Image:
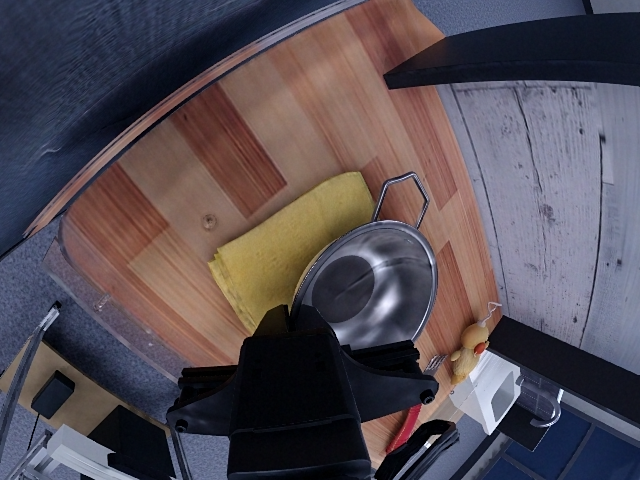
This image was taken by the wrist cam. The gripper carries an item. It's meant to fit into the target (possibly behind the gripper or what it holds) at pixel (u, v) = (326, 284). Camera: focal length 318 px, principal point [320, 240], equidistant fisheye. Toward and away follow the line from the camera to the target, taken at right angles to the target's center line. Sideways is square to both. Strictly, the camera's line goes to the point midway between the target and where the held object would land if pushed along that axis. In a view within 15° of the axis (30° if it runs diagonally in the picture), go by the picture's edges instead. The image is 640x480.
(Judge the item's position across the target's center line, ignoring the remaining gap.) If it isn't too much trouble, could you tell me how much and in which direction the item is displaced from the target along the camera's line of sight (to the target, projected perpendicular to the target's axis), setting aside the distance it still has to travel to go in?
9.5 mm away from the camera
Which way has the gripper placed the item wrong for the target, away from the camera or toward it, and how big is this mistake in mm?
Away from the camera, 9.5 mm.
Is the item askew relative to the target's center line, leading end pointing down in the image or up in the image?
up
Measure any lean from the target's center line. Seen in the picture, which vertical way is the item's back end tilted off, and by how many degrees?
Down, 3.4°
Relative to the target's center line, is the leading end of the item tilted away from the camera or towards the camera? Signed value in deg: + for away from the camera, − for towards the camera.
0.7
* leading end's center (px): [344, 290]
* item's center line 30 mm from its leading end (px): [373, 312]
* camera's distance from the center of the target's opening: 19.2 cm
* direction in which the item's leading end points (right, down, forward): [-0.46, -0.27, 0.84]
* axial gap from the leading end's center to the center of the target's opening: 5.5 mm
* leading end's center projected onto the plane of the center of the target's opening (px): [338, 286]
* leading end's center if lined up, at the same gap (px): [331, 288]
